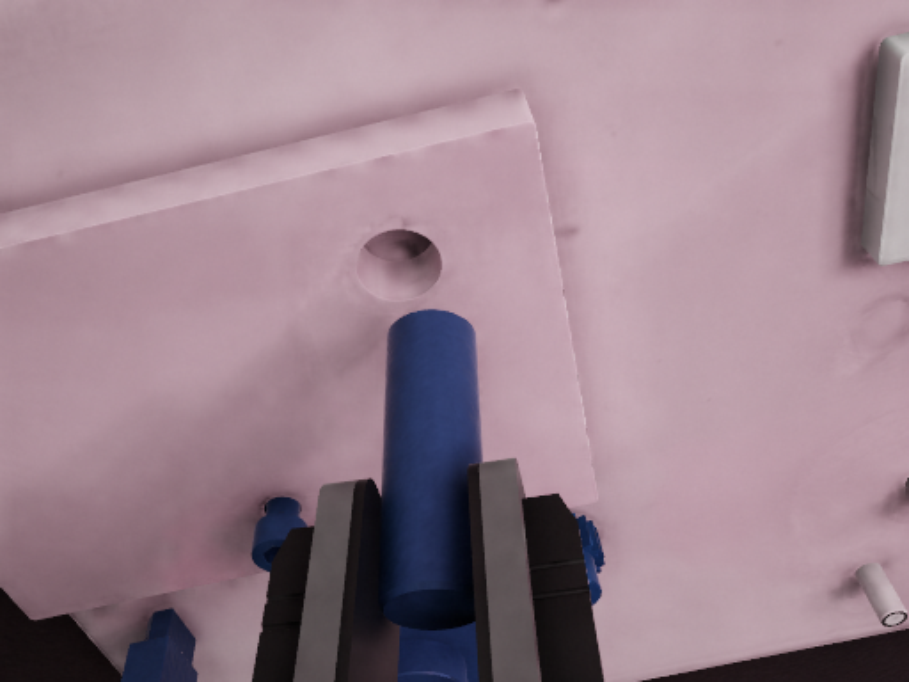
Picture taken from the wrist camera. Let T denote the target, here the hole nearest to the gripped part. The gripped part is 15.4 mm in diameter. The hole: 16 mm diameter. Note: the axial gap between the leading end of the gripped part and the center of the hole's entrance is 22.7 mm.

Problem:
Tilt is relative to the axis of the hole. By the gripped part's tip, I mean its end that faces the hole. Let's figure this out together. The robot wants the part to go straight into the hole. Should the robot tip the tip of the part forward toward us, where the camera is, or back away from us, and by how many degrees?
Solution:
Back away from us, 12 degrees.
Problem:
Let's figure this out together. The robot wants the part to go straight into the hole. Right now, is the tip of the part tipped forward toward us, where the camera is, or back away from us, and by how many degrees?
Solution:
Forward toward us, 12 degrees.
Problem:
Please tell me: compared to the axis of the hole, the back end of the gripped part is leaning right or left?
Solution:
Left
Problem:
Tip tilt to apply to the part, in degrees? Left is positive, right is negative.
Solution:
+4°
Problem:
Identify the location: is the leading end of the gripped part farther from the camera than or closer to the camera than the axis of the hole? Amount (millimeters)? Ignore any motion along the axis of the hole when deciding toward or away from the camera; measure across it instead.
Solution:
Closer, 0.2 mm
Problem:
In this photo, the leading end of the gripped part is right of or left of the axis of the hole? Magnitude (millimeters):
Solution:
Right, 4.7 mm
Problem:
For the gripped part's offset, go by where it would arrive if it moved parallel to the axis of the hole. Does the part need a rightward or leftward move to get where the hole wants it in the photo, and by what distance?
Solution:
Leftward, 4.7 mm
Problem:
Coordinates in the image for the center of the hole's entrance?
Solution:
(399,266)
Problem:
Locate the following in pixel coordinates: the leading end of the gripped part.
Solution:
(431,336)
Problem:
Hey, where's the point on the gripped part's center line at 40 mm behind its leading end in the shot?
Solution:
(433,550)
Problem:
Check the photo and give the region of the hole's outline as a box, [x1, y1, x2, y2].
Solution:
[357, 230, 440, 300]
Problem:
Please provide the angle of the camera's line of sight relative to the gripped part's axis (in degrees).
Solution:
50 deg
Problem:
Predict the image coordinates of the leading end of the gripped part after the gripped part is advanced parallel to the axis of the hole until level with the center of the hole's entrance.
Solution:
(423,263)
